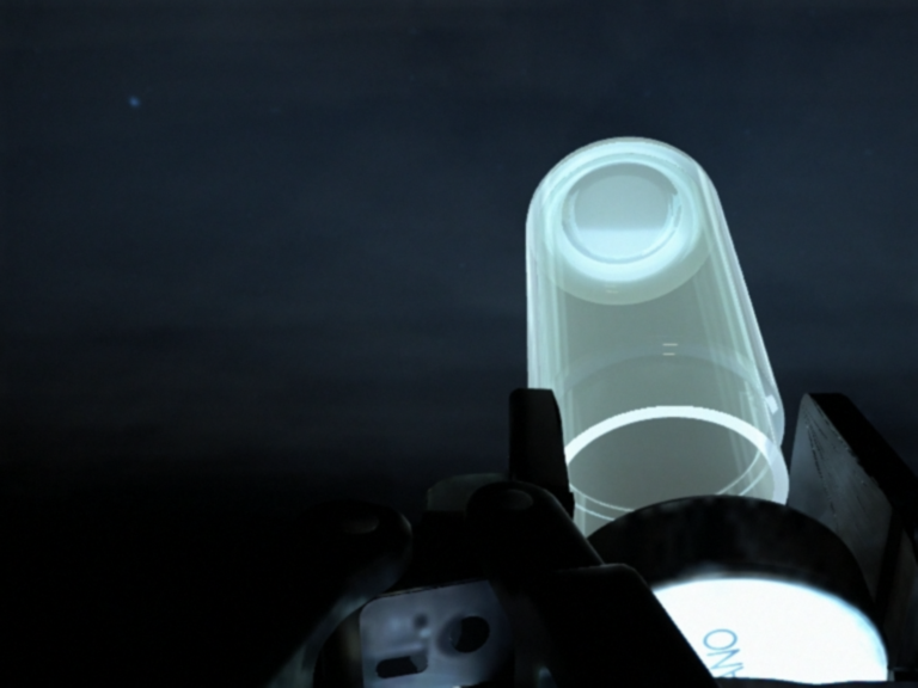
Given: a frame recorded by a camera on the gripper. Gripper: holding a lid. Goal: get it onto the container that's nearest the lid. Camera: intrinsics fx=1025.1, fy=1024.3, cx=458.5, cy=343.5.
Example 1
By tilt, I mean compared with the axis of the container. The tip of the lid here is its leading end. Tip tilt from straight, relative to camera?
2° away from the camera.

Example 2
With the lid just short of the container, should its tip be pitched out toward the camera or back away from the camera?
Out toward the camera

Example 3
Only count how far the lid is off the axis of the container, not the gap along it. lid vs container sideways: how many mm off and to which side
2.9 mm, right

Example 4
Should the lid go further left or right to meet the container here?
left

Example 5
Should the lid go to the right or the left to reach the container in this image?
The left

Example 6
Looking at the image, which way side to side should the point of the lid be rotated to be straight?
Right

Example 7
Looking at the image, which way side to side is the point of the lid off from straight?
Left

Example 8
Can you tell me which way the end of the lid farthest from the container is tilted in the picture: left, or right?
Right
